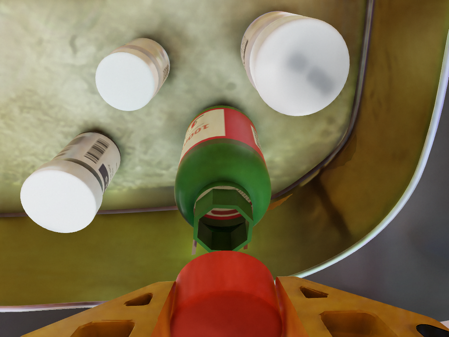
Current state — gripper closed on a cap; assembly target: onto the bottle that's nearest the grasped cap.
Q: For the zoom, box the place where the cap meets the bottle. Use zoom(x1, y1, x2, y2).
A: zoom(110, 117, 330, 337)
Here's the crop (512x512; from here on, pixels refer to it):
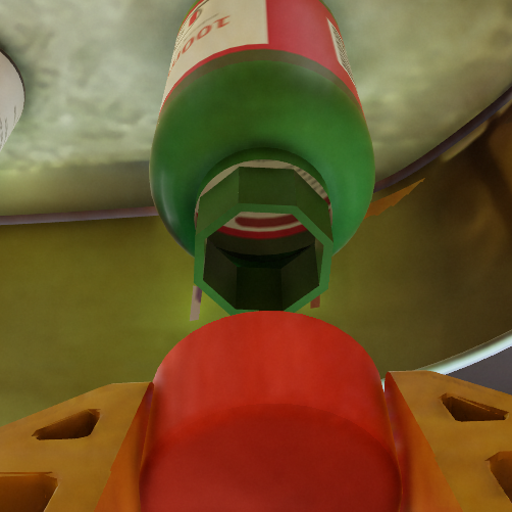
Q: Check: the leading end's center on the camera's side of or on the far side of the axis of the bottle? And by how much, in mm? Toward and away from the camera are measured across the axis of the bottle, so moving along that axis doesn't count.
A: camera's side, 1.5 mm
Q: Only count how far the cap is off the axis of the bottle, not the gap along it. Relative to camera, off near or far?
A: Near
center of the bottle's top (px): [262, 263]
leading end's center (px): [266, 401]
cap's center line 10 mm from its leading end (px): [269, 470]
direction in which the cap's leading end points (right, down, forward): [-0.02, -0.43, 0.90]
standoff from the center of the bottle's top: 29.2 mm
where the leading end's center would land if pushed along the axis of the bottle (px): [263, 255]
